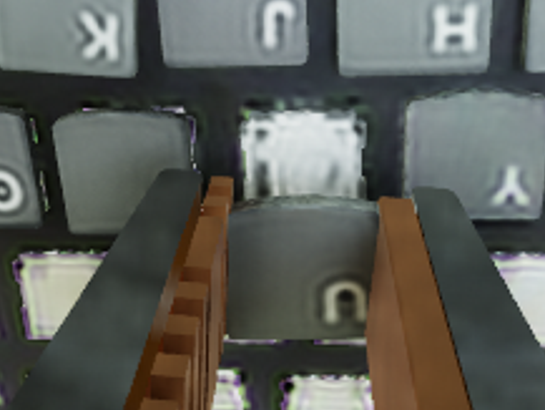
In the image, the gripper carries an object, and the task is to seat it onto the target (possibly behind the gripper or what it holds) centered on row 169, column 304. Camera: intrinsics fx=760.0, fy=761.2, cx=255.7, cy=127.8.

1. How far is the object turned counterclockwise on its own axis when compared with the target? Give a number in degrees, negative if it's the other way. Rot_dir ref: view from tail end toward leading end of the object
0.7
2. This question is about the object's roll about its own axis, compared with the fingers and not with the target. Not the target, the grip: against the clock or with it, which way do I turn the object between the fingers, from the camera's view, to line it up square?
with
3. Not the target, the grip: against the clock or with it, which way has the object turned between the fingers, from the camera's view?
against
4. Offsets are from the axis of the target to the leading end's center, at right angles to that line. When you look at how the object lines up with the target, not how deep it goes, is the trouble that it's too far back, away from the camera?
Yes
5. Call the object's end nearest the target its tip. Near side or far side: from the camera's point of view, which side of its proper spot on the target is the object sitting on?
Far side
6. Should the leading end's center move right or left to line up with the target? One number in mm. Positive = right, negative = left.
-0.4
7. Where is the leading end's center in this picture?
(300, 263)
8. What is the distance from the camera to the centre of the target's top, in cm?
8.6 cm
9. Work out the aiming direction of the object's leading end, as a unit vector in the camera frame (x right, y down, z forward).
[0.07, -0.43, 0.90]
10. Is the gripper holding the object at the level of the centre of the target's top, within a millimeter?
No
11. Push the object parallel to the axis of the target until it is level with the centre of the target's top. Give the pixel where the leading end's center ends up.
(305, 192)
